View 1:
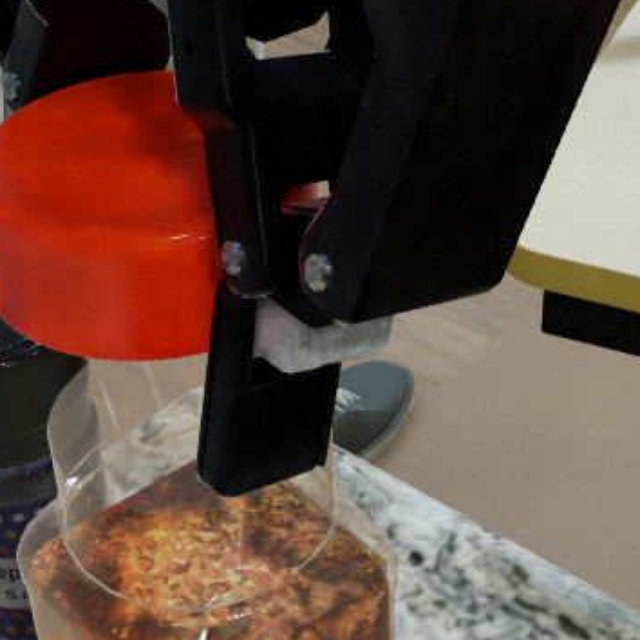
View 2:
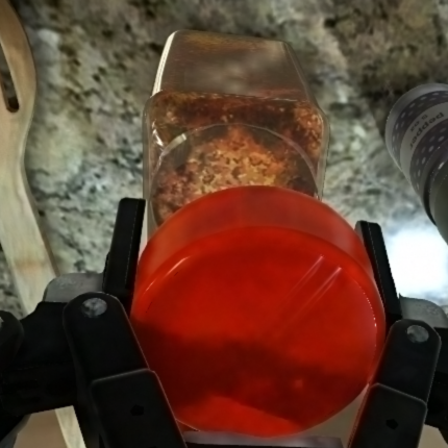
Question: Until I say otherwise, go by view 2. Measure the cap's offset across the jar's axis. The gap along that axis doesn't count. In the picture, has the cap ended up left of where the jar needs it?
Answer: No
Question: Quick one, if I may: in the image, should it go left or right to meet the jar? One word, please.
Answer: left
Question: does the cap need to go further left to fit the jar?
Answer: yes
